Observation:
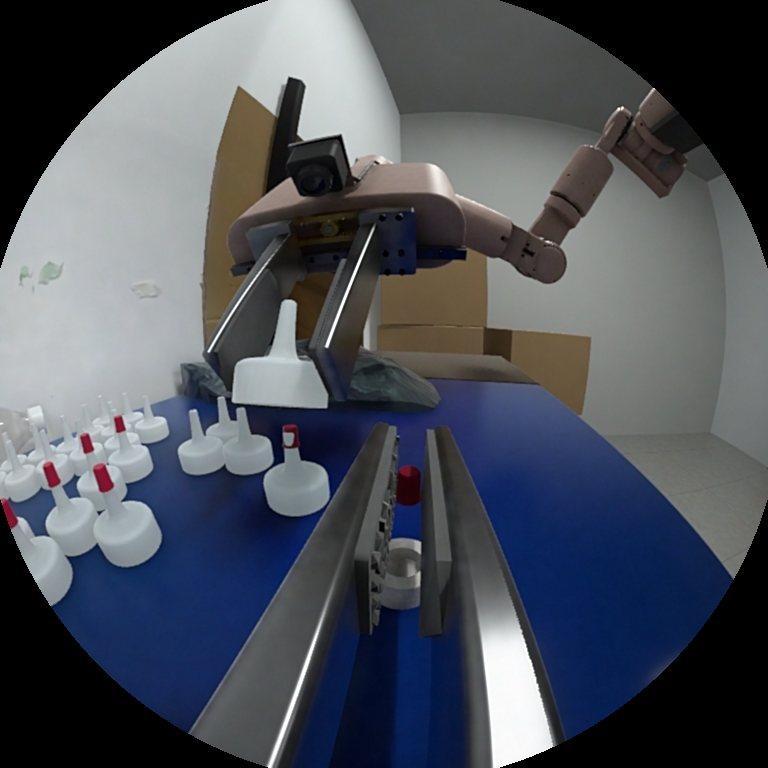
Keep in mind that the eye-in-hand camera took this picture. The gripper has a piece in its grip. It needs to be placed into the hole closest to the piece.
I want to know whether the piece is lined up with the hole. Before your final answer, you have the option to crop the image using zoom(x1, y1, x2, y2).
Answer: zoom(340, 440, 510, 610)
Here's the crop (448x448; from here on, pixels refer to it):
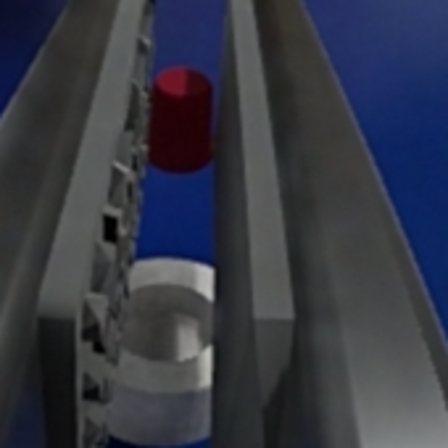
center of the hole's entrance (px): (164, 320)
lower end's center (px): (178, 153)
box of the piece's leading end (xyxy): [142, 132, 214, 175]
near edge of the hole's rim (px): (161, 362)
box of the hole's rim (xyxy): [109, 283, 220, 362]
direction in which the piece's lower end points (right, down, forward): [-0.02, 0.97, 0.24]
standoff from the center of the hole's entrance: 23 mm
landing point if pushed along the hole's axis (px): (170, 286)

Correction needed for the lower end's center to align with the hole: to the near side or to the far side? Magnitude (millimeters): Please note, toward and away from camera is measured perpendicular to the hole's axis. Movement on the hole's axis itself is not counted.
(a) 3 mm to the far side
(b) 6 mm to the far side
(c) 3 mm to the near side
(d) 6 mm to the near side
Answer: d

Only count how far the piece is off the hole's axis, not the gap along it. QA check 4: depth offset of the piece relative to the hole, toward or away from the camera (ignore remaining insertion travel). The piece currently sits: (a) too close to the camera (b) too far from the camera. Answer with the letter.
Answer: b

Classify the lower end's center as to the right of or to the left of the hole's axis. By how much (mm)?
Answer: 0 mm

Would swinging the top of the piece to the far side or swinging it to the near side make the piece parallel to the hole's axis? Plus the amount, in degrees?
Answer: far side, 2°
